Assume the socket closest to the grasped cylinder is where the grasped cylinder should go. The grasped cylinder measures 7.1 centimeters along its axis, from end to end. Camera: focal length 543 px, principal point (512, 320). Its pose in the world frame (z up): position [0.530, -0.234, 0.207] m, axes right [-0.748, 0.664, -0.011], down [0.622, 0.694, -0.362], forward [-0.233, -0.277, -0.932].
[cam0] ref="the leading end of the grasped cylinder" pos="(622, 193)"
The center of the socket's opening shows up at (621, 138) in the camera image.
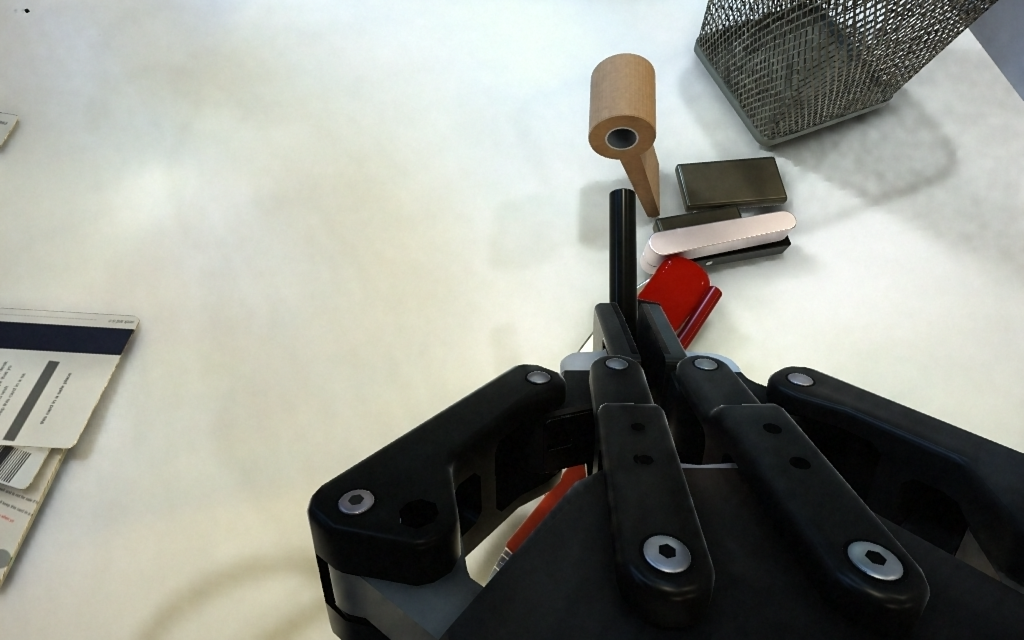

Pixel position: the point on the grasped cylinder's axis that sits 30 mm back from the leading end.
(623, 283)
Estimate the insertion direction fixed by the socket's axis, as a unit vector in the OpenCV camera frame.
[0.08, -0.93, 0.36]
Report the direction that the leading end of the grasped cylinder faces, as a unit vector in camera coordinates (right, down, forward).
[0.03, -0.99, 0.17]
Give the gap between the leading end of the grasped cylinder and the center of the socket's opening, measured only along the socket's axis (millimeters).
27 mm
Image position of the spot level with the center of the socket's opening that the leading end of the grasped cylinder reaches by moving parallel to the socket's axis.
(623, 126)
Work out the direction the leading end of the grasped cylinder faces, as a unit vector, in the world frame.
[-0.67, -0.71, 0.20]
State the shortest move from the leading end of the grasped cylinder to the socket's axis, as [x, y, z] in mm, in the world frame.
[-0.5, 0.5, -6.4]
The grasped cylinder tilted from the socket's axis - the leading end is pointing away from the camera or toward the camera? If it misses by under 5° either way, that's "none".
toward
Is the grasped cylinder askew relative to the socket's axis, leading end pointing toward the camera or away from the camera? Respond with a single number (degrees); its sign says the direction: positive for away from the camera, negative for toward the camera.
-12
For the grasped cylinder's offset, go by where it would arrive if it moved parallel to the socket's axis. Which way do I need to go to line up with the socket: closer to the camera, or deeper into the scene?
Deeper into the scene.
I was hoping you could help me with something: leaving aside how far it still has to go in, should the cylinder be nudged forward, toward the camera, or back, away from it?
back
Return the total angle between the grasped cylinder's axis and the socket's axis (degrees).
12°
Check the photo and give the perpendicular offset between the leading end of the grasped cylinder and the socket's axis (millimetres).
6 mm
